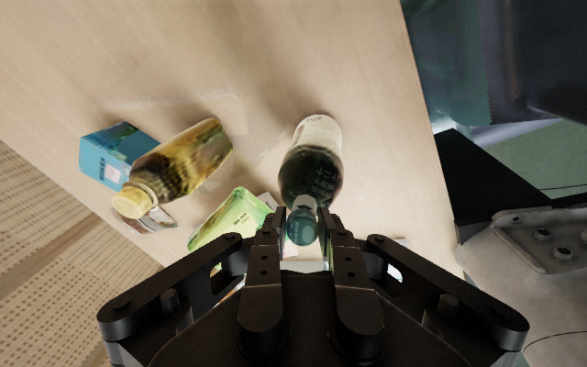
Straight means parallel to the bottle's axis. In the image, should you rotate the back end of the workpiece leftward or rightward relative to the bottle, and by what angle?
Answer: Leftward, 6°
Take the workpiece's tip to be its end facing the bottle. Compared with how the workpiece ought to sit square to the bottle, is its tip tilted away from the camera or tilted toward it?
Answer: Away from the camera
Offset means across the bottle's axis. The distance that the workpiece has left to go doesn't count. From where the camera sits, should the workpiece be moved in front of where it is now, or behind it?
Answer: in front
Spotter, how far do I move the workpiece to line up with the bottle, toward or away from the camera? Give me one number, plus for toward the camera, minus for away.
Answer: +1.7 mm
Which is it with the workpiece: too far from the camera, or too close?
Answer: Too far from the camera, 1.7 mm.
